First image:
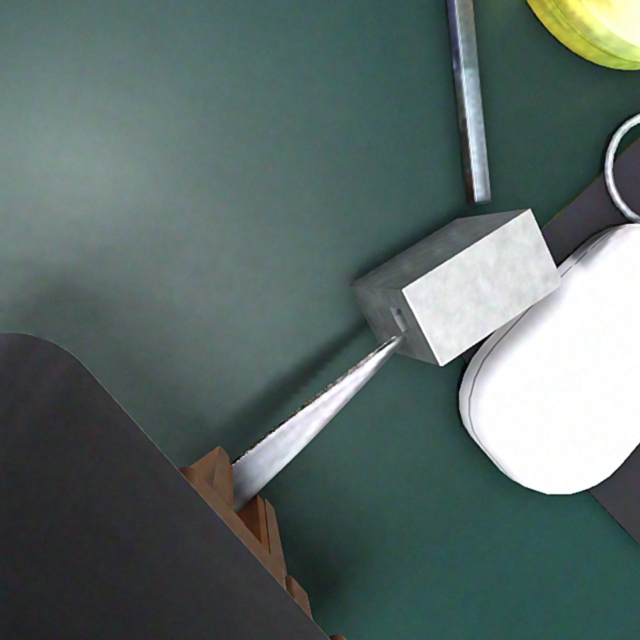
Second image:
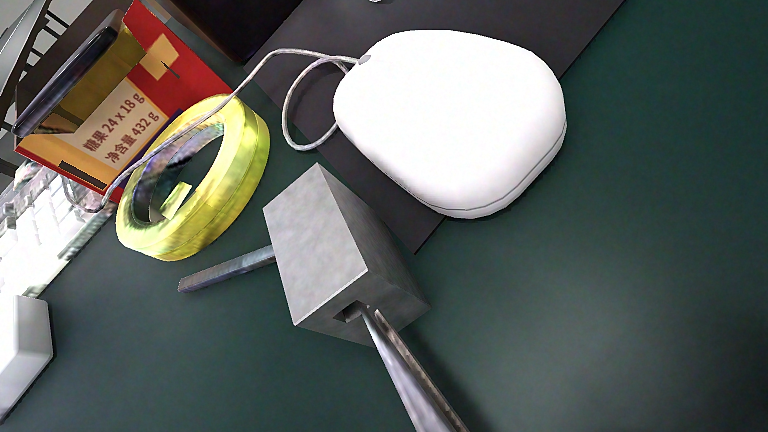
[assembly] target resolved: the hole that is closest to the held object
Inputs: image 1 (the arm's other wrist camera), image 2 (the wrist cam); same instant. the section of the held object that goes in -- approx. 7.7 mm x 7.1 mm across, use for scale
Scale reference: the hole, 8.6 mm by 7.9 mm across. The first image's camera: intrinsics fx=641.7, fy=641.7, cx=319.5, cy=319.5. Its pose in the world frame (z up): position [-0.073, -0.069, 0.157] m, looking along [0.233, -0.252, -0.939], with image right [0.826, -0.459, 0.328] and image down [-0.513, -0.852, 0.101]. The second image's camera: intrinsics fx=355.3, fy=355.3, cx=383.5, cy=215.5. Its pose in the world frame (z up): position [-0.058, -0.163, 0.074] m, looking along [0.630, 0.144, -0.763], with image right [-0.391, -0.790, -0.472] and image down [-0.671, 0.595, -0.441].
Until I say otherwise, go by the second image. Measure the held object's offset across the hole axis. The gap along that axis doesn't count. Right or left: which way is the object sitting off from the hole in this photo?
right

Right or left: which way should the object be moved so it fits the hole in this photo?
left

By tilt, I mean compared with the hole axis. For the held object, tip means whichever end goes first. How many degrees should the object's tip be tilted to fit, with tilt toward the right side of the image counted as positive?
6°

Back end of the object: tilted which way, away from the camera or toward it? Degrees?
Toward the camera, 5°

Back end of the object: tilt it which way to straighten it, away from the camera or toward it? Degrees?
Away from the camera, 5°

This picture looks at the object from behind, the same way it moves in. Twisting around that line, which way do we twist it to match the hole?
Clockwise.

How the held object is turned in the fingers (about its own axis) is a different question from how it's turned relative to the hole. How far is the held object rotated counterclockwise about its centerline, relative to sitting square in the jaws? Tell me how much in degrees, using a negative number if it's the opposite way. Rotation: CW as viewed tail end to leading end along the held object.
+12

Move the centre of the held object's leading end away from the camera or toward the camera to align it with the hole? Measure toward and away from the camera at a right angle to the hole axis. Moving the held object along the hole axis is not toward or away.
away

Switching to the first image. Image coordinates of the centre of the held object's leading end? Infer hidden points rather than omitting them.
(400, 337)

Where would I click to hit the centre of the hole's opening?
(400, 320)

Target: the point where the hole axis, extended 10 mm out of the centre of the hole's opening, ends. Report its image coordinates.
(372, 339)

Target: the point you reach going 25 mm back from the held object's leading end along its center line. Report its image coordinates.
(337, 394)

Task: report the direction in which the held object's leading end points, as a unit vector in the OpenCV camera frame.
[0.74, -0.63, 0.24]

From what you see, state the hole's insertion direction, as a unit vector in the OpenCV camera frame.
[0.83, -0.51, 0.23]

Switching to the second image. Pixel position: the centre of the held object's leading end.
(370, 309)

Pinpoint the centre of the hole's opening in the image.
(351, 312)

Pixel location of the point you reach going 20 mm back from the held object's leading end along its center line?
(408, 373)

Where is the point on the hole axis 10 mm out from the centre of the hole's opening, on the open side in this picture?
(365, 345)

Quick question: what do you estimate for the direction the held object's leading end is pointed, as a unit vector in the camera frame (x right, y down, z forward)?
[-0.47, -0.56, 0.68]

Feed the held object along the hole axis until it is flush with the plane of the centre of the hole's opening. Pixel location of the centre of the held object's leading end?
(367, 303)

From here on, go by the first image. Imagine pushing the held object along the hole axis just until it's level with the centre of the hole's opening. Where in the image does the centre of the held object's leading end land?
(405, 334)
